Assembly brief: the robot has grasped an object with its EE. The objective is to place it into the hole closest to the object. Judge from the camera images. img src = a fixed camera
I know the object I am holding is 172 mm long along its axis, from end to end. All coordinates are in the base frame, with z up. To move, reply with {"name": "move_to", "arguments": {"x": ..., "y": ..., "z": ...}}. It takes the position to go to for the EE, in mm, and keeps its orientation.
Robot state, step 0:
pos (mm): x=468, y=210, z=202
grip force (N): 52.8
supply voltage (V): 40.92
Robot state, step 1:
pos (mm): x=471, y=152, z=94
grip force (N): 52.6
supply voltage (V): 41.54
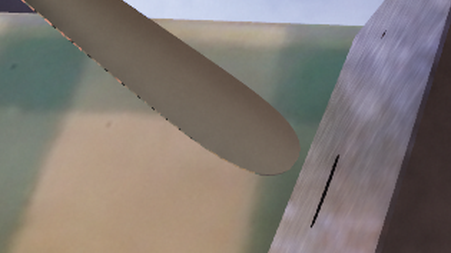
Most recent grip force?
52.6 N
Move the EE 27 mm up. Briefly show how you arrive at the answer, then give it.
Now at x=471, y=152, z=94
Move by x=0, y=0, z=27
x: 471 + 0 = 471
y: 152 + 0 = 152
z: 94 + 27 = 121
Answer: {"name": "move_to", "arguments": {"x": 471, "y": 152, "z": 121}}
